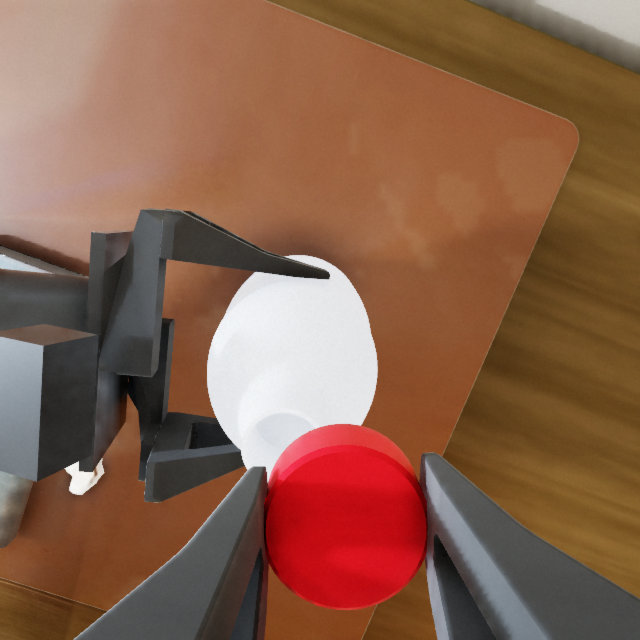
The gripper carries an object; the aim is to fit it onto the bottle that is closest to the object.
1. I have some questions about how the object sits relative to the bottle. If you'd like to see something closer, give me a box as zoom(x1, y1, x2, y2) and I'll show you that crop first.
zoom(130, 310, 460, 640)
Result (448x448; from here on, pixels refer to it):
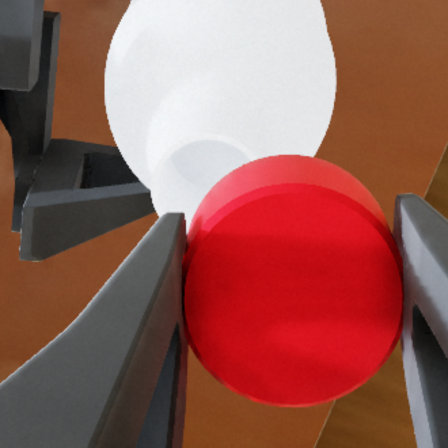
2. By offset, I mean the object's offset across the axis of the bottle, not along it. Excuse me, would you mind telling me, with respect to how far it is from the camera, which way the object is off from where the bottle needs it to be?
Too near the camera
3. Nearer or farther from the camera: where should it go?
farther
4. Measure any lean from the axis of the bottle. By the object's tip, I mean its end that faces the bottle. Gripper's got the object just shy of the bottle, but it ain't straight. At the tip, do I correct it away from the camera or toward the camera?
Toward
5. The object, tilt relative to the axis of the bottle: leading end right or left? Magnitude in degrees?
1° right
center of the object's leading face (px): (288, 255)
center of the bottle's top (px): (208, 189)
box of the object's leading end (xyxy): [185, 153, 392, 355]
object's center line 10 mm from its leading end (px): (291, 282)
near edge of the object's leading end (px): (290, 153)
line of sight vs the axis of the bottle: 22°
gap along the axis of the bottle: 49.3 mm
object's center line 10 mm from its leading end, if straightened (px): (292, 288)
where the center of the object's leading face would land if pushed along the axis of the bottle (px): (276, 147)
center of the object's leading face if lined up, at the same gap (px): (193, 311)
